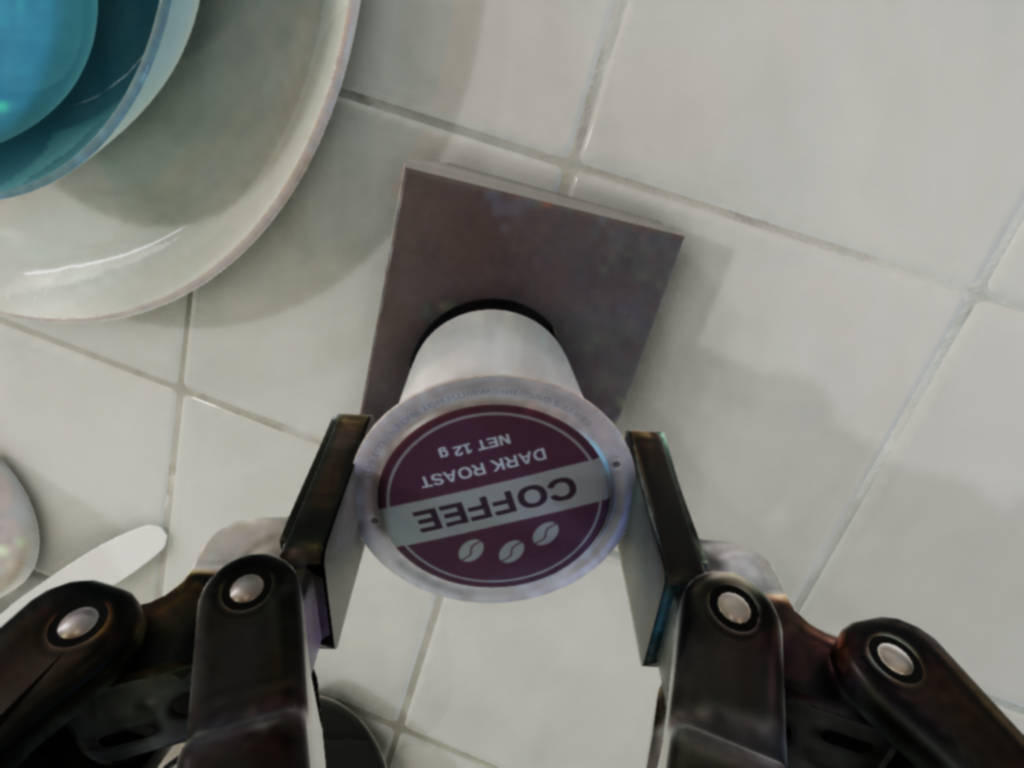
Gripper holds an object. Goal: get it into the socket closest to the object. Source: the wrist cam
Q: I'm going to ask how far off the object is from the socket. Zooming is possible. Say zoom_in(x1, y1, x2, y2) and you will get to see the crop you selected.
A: zoom_in(370, 170, 780, 580)
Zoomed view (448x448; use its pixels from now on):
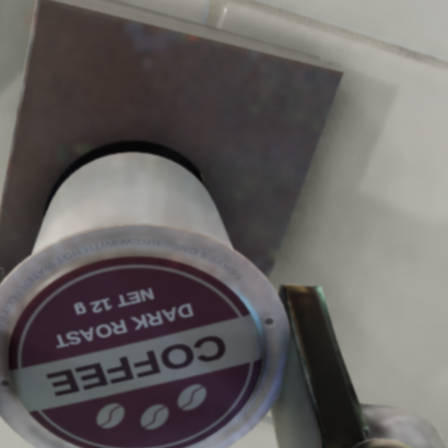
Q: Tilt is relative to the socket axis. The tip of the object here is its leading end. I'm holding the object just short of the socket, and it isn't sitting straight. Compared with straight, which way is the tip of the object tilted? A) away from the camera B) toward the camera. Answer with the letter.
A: B
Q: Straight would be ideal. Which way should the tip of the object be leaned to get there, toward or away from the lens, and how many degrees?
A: Away from the lens, 1.9°
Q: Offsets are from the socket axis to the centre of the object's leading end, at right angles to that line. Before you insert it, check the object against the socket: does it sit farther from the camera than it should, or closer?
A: Closer
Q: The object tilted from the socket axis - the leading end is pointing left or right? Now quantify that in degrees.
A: right, 6.9°
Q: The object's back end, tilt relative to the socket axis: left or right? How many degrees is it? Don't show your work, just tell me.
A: left, 6.9°
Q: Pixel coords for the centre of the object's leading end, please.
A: (132, 229)
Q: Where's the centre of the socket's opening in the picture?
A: (130, 223)
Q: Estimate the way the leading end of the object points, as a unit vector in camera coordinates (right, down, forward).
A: [-0.04, -0.48, 0.87]
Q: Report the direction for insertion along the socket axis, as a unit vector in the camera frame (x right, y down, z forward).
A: [-0.15, -0.43, 0.89]
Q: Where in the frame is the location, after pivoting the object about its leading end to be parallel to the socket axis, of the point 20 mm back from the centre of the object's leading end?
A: (144, 272)
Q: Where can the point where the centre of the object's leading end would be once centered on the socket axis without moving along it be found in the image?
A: (135, 239)
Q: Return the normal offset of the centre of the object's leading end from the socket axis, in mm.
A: 2.6 mm
